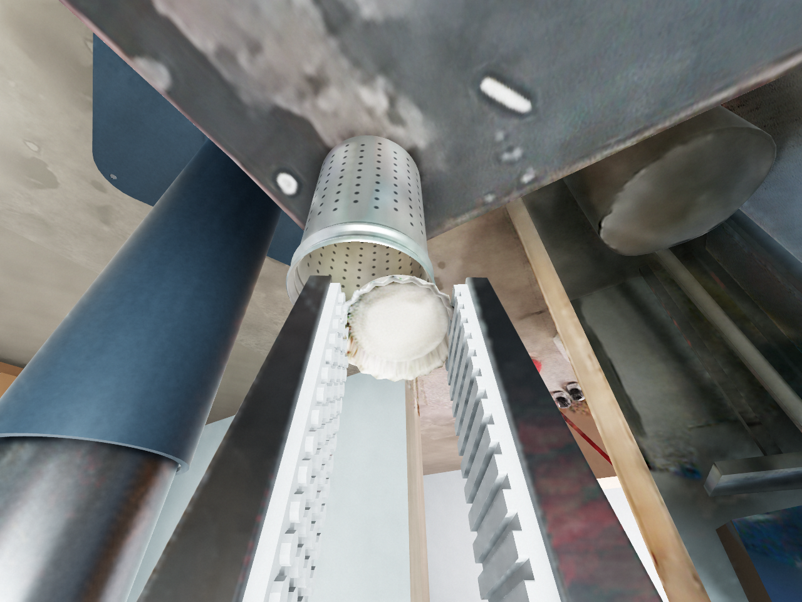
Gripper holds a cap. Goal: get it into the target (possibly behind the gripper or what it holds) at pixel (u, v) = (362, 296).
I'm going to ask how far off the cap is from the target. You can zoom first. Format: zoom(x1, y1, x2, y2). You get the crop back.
zoom(240, 120, 640, 520)
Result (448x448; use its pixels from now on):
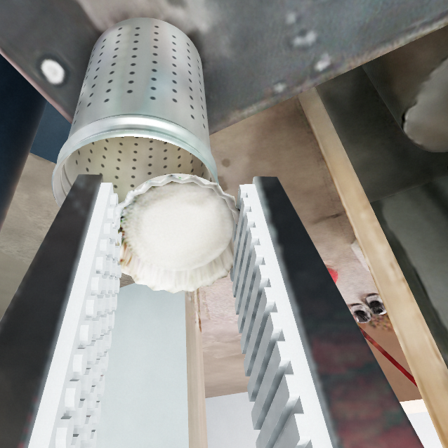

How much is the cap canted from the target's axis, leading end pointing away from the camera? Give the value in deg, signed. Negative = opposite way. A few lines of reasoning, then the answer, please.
If it were straight, the cap would be seen about 54° from end-on
It's seen about 34° from end-on
Its back end leans 54 - 34 = 20° nearer to the camera, so its leading end points further from the camera
Answer: 20

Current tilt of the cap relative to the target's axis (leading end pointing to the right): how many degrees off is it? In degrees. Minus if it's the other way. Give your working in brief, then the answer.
Leading end at (177, 224)
10 mm back along its center line: (177, 253)
If it were straight, that would be at (177, 264)
The difference has a component of 1.2 px to the left
At about 5.09 px/mm, that's 1.2 / 5.09 = 0.2 mm
Its back end leans asin(0.2 / 10) = 1° that way, so its leading end points to the right
Answer: 1

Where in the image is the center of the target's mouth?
(137, 198)

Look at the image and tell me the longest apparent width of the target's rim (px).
163 px

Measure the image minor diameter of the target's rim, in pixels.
105 px

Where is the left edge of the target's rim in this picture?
(55, 195)

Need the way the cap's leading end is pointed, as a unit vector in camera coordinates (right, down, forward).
[-0.02, -0.52, 0.86]

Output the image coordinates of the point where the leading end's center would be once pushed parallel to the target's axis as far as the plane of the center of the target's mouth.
(176, 197)
